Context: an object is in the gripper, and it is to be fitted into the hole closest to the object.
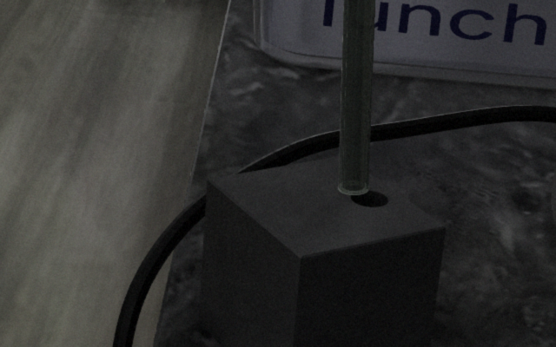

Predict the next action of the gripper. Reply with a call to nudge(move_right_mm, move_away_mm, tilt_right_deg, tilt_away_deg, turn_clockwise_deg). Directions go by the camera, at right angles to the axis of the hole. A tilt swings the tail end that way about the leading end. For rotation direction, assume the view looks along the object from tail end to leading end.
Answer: nudge(5.5, -1.3, 4, -1, 0)
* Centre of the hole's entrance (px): (369,198)
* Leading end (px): (353,189)
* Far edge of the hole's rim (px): (370,190)
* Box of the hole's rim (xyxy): [350, 190, 388, 207]
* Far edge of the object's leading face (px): (354,183)
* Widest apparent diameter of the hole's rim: 38 px
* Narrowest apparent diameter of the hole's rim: 16 px
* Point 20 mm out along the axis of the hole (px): (375,141)
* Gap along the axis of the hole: 2.2 mm
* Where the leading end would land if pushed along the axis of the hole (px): (352,195)
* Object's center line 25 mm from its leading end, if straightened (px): (360,117)
